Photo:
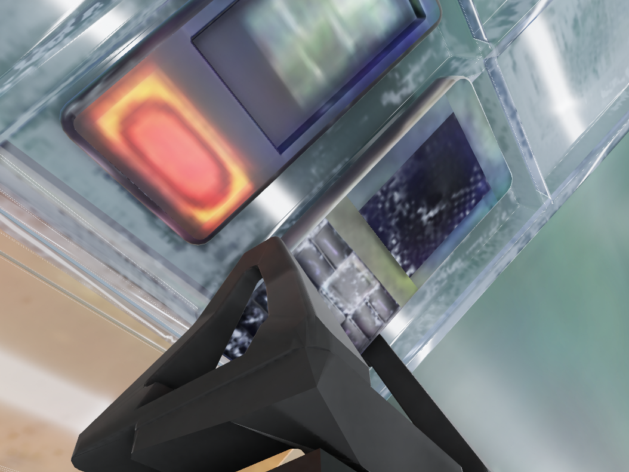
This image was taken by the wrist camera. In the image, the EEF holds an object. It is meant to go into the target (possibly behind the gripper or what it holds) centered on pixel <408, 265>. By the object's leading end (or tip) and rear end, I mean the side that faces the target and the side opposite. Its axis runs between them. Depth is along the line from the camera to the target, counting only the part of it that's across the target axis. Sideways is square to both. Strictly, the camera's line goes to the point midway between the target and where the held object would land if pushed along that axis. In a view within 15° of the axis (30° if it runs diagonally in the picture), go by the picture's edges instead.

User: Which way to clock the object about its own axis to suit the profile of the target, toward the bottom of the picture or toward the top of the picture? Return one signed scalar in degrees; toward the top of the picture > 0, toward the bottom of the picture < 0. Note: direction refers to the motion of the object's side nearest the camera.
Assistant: +1
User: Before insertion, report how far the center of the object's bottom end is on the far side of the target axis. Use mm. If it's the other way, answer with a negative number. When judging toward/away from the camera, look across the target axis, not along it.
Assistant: -34.5
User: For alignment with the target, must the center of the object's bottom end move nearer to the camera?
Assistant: no
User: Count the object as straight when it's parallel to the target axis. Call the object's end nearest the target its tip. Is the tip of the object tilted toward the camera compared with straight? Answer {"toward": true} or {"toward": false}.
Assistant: {"toward": true}
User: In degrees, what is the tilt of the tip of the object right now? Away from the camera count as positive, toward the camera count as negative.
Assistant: -2°
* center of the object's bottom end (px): [363, 239]
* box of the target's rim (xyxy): [213, 67, 546, 437]
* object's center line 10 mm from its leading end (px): [377, 247]
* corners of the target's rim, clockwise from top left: [487, 67], [546, 210], [340, 437], [213, 344]
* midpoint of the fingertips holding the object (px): [315, 294]
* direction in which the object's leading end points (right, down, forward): [-0.56, -0.36, 0.75]
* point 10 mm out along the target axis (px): [422, 272]
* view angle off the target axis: 41°
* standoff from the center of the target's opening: 9.1 mm
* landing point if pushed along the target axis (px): [351, 233]
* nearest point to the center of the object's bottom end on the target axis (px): [420, 272]
